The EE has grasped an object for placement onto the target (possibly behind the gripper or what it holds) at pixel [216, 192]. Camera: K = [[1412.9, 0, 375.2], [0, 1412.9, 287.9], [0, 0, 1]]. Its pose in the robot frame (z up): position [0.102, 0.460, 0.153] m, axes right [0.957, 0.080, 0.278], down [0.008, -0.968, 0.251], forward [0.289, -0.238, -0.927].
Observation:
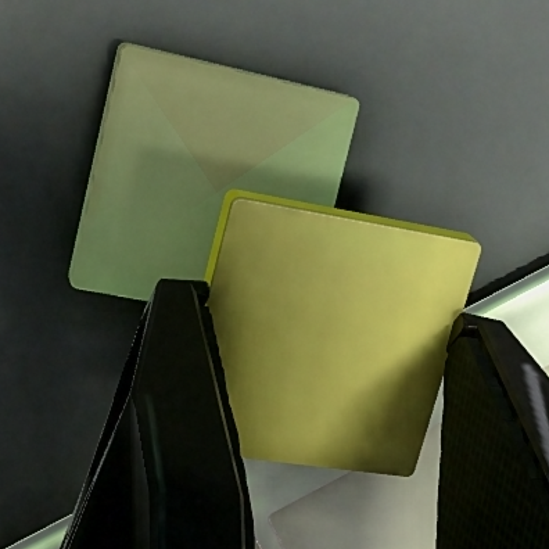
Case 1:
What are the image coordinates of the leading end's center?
[320, 334]

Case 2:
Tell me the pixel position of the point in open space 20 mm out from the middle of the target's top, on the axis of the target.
[253, 231]

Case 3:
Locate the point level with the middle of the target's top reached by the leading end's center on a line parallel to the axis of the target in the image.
[287, 296]

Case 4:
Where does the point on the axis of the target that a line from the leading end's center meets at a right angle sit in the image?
[243, 221]

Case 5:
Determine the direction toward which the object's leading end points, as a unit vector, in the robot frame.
[-0.04, 0.09, -1.00]

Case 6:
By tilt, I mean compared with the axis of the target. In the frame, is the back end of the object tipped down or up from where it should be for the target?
down

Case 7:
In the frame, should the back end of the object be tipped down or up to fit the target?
up

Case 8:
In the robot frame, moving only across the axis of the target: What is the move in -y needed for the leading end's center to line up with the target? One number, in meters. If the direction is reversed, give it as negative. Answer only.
-0.0116

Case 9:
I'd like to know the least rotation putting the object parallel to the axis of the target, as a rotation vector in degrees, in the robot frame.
[-5, -2, 0]

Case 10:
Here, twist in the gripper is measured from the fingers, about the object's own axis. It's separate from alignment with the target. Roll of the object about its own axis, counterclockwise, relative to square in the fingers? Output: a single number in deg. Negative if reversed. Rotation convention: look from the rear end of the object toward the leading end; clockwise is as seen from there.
0

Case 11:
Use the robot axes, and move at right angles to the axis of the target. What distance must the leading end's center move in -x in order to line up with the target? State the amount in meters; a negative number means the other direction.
0.0087

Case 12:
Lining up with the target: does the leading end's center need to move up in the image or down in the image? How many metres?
Up, 0.0123 m

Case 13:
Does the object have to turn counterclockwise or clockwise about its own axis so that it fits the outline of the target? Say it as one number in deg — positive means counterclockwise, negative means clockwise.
0
